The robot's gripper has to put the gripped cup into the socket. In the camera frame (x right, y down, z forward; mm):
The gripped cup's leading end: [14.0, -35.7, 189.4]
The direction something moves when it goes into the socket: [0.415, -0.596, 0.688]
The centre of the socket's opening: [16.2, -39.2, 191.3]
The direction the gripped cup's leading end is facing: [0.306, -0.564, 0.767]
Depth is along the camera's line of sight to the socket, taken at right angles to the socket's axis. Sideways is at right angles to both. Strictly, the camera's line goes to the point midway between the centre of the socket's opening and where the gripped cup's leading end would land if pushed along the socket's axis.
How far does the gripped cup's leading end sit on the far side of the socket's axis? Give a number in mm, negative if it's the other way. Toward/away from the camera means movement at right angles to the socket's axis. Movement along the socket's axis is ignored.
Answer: 1.5

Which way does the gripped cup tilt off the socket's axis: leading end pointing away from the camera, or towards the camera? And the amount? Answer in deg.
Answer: 7° away

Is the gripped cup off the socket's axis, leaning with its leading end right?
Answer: no
